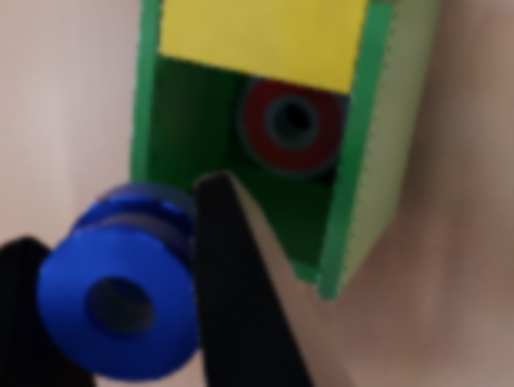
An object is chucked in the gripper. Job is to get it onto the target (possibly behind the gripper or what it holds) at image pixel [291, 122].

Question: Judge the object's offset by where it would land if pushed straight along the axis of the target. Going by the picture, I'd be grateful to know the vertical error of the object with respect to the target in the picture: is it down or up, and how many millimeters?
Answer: Down, 5 mm

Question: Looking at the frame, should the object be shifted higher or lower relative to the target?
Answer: Higher

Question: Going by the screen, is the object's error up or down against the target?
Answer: The error is down on the screen.

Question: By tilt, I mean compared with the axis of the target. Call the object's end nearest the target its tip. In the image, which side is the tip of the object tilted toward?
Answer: Left

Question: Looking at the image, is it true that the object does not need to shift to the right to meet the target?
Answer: No

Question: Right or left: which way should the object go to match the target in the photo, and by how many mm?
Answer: Right, 3 mm
